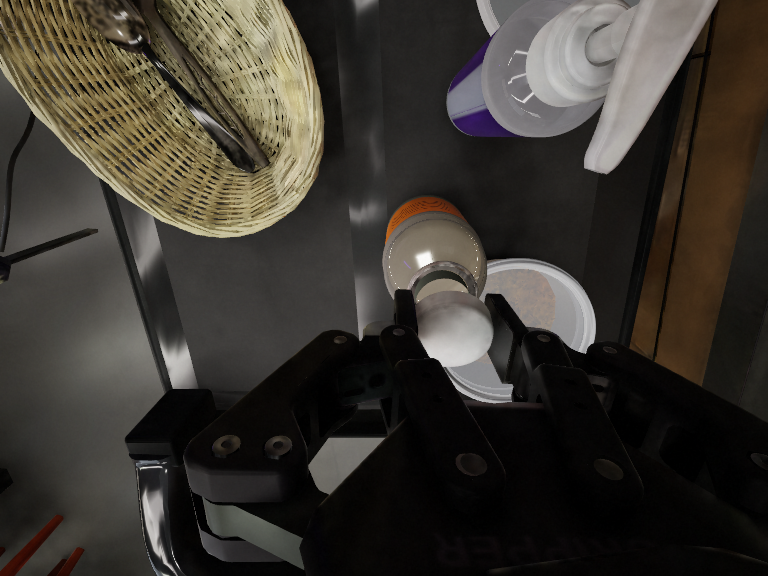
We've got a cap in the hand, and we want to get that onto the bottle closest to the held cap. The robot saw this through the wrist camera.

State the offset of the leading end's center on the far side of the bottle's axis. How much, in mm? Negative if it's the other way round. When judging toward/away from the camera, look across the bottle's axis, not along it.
0.7
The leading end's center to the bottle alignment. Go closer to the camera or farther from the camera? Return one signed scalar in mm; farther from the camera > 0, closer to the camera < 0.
-0.7
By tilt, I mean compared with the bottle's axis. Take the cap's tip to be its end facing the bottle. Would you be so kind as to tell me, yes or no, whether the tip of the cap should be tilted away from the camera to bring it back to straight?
Yes
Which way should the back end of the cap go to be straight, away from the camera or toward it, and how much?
Toward the camera, 15 degrees.
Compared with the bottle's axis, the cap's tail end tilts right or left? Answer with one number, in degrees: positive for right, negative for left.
-5
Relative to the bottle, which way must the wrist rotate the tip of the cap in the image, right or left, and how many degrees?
Left, 5 degrees
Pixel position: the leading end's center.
(449, 323)
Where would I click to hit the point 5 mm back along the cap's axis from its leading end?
(449, 331)
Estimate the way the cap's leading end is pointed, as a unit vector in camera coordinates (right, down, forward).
[0.05, -0.61, 0.79]
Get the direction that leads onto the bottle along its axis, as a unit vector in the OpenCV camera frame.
[0.04, -0.37, 0.93]
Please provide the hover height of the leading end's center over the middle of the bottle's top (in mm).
24.3 mm
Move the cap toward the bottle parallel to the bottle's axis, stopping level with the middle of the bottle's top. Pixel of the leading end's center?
(443, 300)
